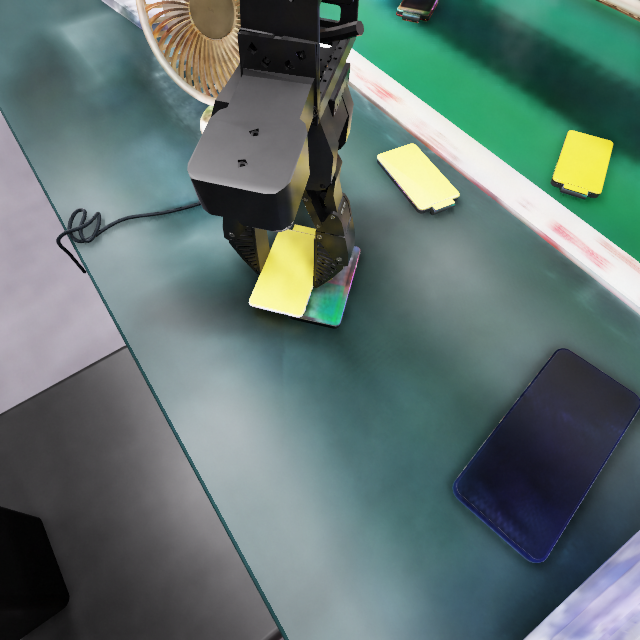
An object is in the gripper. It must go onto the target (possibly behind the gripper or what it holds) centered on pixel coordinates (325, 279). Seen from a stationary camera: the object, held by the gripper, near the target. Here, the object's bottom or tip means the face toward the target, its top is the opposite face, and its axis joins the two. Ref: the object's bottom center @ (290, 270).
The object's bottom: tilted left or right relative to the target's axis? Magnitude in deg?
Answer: 2° left
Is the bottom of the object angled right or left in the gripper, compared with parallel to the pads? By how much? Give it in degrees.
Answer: Unclear from this view: probably between 21° left and 58° right. I'd look again from closer, or from another side.
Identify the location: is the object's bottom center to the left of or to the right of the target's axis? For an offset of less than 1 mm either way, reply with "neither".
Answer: Left
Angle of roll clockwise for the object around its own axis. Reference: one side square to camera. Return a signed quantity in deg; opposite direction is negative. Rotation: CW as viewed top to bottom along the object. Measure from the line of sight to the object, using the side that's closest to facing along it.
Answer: +19
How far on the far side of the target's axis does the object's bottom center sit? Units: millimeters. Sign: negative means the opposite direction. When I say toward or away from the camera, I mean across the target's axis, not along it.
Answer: +7
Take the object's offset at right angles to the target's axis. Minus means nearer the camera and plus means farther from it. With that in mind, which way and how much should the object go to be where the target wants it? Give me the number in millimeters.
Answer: -7 mm
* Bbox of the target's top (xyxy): [284, 236, 361, 327]
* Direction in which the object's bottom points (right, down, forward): [-0.03, 0.52, 0.85]
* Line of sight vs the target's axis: 36°
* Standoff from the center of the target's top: 6 mm
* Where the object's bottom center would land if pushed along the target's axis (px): (290, 274)
